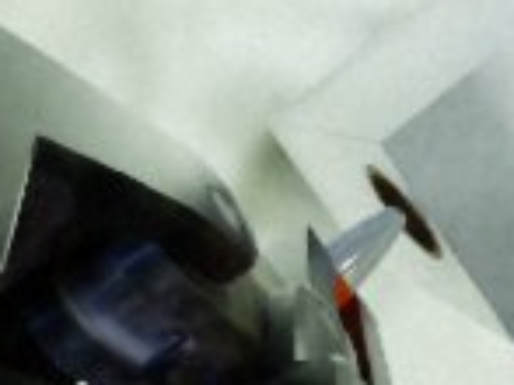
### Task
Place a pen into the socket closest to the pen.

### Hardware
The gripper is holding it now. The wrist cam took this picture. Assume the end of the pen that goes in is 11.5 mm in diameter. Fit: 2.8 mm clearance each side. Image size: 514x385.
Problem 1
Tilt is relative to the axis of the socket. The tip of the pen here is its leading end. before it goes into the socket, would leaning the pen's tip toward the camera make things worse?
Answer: no
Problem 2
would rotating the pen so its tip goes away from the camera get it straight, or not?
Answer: no
